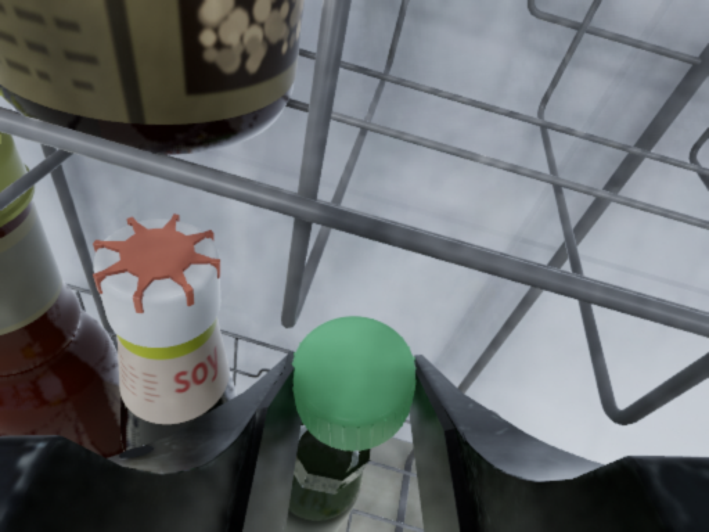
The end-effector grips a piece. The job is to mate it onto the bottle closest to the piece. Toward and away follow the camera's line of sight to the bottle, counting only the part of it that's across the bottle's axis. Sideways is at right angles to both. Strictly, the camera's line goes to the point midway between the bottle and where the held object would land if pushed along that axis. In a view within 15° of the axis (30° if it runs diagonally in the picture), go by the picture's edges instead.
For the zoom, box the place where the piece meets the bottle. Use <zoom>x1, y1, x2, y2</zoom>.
<zoom>200, 300, 420, 520</zoom>
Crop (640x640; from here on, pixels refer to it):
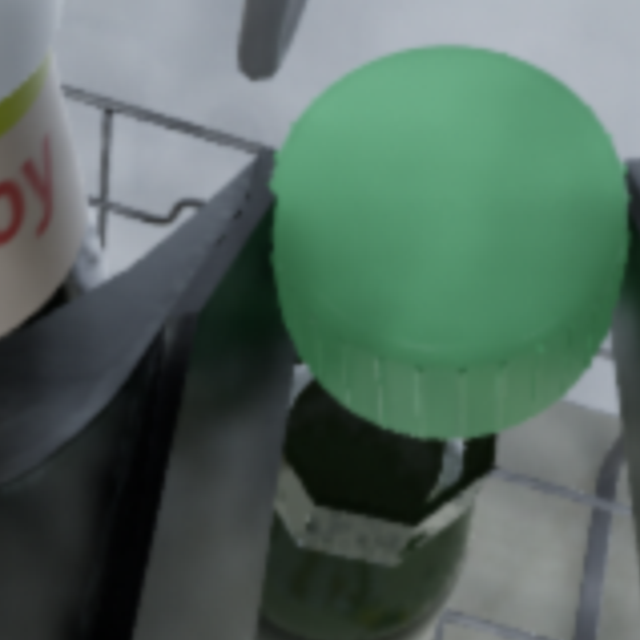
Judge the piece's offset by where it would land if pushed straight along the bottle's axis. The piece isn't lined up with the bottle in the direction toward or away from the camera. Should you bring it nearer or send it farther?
Nearer
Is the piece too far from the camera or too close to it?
Too far from the camera, by 2.4 mm.
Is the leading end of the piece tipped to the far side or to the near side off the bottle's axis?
Far side
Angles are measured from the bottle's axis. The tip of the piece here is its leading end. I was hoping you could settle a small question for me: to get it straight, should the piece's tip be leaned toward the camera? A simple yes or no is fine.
Yes
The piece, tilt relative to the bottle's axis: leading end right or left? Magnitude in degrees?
Right, 11 deg
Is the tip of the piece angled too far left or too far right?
Too far right
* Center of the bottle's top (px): [387, 393]
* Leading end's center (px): [447, 270]
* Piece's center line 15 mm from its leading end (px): [448, 198]
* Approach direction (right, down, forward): [-0.20, 0.69, 0.70]
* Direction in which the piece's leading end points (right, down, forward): [-0.01, 0.70, 0.72]
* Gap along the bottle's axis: 28.3 mm
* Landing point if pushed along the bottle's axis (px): [402, 379]
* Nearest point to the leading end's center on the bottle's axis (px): [431, 285]
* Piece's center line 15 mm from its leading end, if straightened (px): [477, 199]
